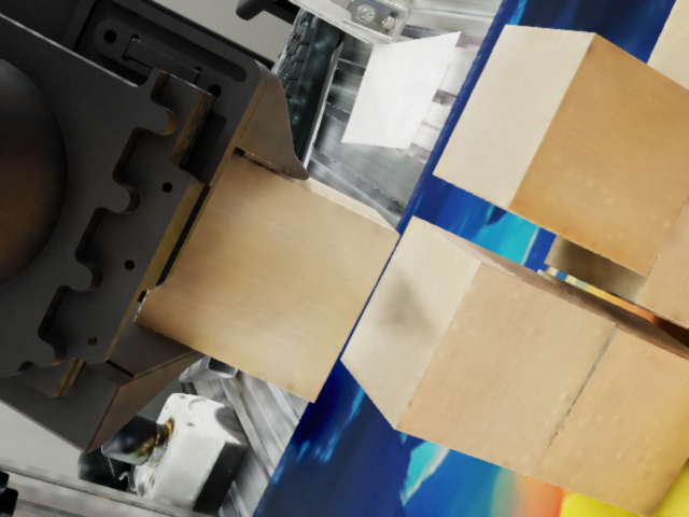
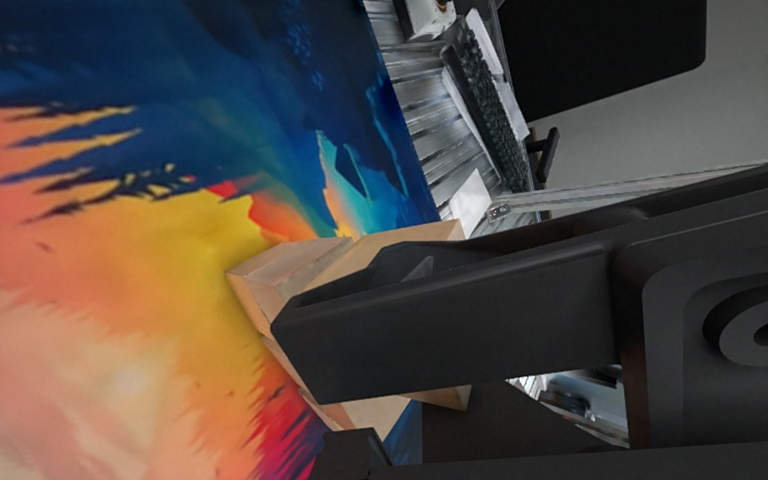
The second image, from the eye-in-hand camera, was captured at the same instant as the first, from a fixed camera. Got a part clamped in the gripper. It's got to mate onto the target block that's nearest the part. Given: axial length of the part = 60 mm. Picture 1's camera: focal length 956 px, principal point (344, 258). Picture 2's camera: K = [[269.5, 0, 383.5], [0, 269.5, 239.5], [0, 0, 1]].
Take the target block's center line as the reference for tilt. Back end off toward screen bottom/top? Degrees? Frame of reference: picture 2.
Toward screen top, 10°

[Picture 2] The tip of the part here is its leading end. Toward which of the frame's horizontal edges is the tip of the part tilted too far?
Toward the bottom edge

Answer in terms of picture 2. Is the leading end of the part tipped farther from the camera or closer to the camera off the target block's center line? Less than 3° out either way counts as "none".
Closer

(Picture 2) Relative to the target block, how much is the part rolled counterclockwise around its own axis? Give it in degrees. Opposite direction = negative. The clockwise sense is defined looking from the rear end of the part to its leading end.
1

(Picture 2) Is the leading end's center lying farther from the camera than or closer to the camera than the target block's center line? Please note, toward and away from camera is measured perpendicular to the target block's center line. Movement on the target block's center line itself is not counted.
Closer

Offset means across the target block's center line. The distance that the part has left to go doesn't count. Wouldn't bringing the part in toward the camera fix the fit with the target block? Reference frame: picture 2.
No

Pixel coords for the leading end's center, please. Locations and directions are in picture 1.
(347, 299)

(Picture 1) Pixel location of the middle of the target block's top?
(403, 315)

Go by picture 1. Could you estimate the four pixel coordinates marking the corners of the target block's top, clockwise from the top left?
(412, 214), (481, 260), (393, 430), (338, 360)

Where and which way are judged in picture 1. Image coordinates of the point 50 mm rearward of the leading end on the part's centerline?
(209, 233)

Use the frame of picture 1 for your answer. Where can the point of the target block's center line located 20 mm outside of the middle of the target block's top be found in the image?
(354, 295)

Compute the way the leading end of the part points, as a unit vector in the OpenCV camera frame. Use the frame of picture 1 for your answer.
[0.89, 0.43, 0.17]

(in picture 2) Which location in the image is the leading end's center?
(357, 304)

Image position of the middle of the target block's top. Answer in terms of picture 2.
(338, 300)

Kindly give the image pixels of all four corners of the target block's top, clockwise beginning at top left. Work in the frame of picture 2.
(273, 286), (351, 235), (385, 309), (323, 371)

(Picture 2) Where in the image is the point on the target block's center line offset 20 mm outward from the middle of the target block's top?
(357, 304)

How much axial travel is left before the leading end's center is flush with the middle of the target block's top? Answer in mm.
22.2 mm

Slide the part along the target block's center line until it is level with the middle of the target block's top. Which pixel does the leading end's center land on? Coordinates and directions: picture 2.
(335, 298)

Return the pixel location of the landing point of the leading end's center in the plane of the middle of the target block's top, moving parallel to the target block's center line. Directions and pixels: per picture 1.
(402, 321)
